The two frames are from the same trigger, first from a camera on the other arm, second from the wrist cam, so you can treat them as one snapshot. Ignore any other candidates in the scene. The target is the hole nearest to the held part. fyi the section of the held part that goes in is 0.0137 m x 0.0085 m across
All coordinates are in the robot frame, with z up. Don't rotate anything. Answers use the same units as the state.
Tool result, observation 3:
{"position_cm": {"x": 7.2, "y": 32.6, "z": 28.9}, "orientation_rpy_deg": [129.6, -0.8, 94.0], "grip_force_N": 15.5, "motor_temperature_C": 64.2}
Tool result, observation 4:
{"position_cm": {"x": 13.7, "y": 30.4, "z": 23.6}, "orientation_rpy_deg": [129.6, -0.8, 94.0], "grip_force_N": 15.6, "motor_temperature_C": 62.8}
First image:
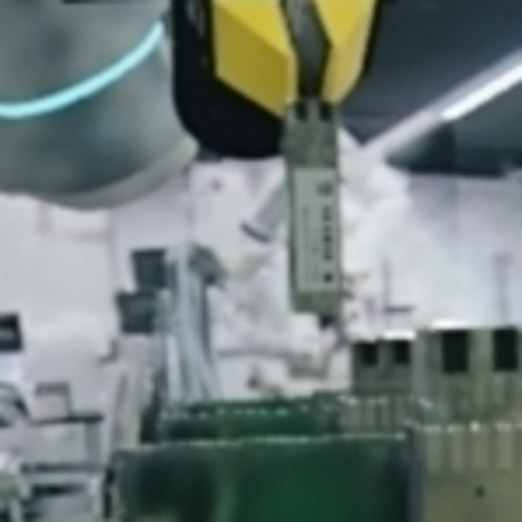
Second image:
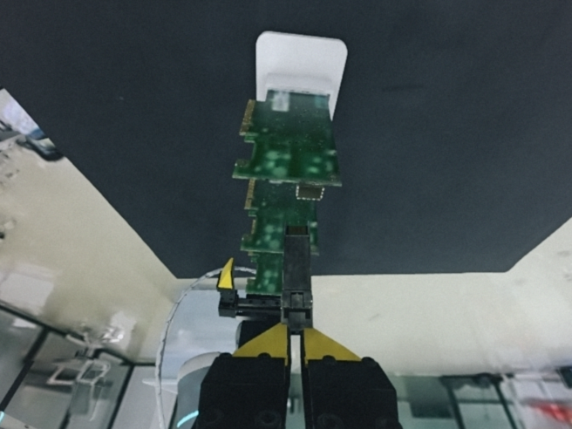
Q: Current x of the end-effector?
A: 13.7 cm

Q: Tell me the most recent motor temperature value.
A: 62.8 C
